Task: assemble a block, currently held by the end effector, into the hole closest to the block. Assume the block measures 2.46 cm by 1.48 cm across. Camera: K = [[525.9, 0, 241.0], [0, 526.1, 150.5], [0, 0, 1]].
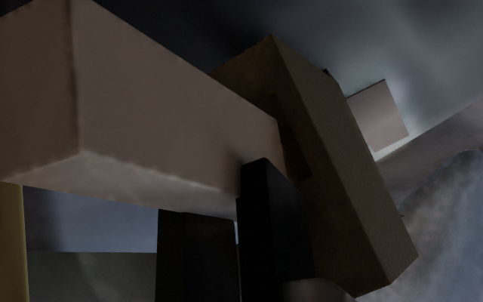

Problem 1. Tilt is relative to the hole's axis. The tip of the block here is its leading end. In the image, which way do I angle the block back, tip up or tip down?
Tip up
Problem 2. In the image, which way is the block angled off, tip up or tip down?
Tip down
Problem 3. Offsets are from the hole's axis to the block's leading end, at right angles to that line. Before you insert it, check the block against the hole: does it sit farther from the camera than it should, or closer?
Closer
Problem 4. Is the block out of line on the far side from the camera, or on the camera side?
On the camera side, 1.0 mm.
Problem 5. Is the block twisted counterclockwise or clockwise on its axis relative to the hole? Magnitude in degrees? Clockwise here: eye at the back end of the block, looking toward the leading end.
Clockwise, 12°
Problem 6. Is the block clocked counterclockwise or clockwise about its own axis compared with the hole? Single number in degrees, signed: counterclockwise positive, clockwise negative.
-12
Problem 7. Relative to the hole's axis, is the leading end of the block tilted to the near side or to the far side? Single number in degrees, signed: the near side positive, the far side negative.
3
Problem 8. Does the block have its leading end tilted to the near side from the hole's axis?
Yes
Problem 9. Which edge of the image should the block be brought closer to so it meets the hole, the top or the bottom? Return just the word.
top
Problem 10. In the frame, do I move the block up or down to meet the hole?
up
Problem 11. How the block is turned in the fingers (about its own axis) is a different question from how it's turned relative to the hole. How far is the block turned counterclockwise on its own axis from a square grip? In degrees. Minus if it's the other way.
-3
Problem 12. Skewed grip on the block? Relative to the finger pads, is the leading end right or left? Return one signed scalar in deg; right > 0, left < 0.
-1
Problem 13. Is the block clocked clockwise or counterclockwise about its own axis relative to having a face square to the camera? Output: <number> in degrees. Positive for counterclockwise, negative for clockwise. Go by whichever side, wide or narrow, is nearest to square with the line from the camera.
34
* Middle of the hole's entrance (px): [269, 146]
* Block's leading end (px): [259, 171]
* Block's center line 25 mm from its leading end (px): [212, 152]
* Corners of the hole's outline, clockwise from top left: [228, 118], [274, 91], [313, 175], [263, 200]
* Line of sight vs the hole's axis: 22°
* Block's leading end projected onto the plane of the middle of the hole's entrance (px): [268, 172]
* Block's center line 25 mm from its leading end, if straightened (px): [214, 167]
